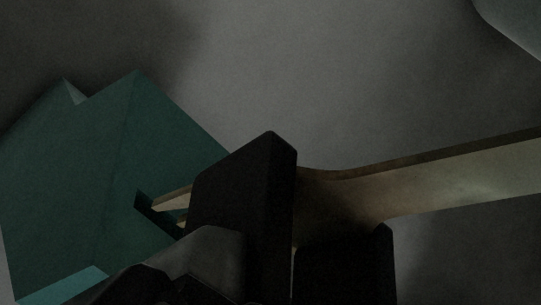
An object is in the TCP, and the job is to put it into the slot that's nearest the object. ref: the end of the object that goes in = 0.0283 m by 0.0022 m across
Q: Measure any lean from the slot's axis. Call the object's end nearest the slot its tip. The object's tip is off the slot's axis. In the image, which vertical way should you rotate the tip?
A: Down
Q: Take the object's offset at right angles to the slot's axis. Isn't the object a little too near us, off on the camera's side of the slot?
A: Yes
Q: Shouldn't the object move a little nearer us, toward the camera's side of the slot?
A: No
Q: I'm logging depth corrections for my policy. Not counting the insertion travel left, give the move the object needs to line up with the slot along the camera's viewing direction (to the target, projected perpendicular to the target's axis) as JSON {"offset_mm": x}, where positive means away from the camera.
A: {"offset_mm": 3}
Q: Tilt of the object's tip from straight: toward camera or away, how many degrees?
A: Away, 16°
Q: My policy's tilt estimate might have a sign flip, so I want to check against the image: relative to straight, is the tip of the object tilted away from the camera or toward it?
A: The tip is tilted away from the camera.
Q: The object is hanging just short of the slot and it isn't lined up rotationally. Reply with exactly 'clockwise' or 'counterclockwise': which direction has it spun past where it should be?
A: counterclockwise
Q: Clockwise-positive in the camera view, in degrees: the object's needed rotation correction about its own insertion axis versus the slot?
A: 2°
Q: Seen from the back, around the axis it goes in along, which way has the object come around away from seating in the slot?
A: Counterclockwise
